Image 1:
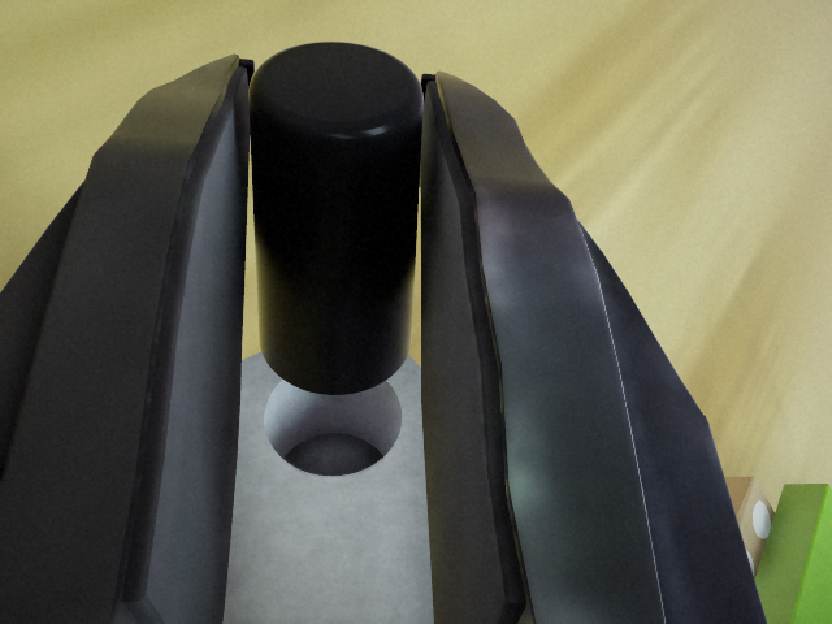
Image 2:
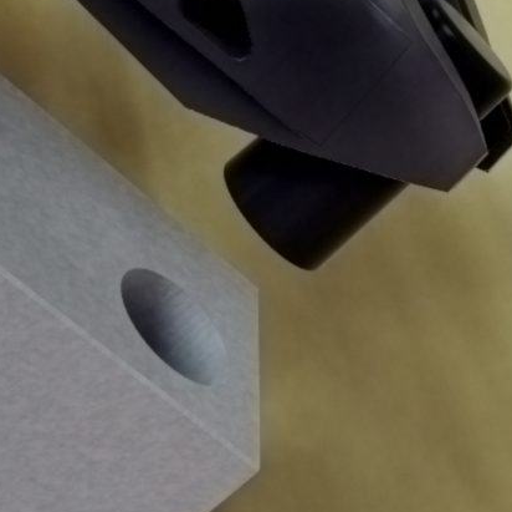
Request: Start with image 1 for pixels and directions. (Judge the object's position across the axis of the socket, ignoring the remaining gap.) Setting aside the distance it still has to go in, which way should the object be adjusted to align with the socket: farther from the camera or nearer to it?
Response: Farther
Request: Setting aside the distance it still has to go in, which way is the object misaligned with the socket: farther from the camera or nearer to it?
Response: Nearer
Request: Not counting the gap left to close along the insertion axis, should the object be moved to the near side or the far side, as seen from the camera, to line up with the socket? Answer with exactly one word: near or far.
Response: far
